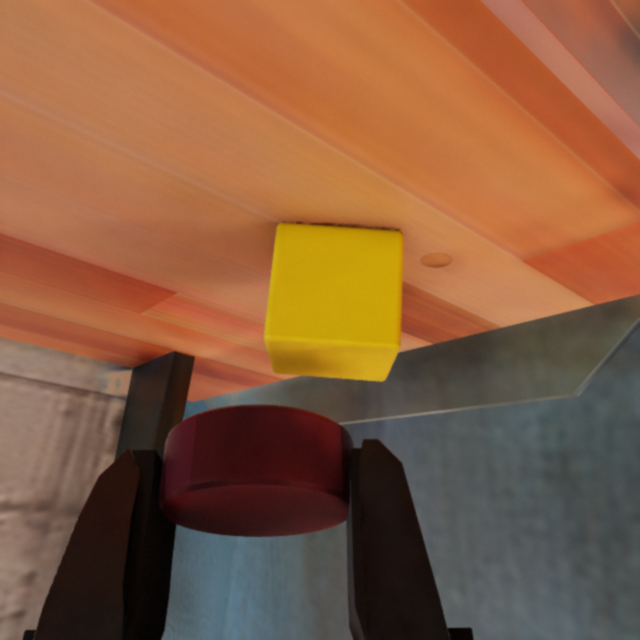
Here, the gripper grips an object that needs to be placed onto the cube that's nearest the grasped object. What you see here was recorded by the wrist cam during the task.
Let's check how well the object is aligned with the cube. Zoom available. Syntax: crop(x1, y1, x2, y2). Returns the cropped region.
crop(0, 210, 390, 600)
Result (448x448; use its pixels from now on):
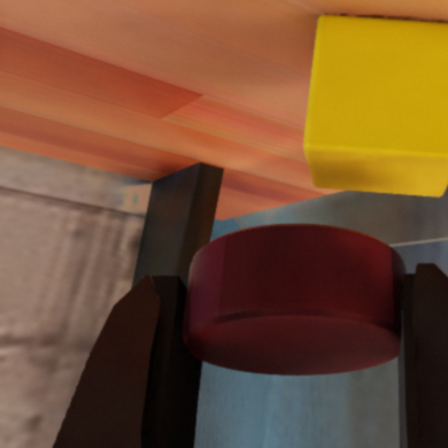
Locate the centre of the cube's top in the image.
(379, 176)
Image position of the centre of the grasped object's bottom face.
(300, 265)
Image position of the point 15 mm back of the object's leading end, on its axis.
(297, 341)
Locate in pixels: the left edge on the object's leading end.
(193, 264)
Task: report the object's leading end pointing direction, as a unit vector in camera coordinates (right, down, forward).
[-0.02, -0.83, 0.56]
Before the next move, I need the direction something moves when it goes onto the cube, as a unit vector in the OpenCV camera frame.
[0.08, -0.93, 0.35]
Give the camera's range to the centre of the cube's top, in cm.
13.6 cm
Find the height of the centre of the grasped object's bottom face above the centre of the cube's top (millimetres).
19.2 mm
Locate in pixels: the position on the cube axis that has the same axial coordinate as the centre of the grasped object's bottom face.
(372, 270)
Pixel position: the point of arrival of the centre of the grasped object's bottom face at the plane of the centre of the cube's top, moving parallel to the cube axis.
(310, 173)
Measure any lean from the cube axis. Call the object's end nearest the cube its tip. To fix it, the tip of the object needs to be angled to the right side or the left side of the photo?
It needs to be angled to the right side.
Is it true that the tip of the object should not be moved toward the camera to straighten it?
No
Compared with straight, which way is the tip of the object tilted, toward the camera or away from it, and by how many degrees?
Away from the camera, 14°
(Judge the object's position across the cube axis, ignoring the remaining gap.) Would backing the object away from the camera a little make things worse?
Yes
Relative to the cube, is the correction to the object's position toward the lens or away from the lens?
Toward the lens
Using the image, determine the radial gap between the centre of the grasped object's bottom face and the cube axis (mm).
14.6 mm
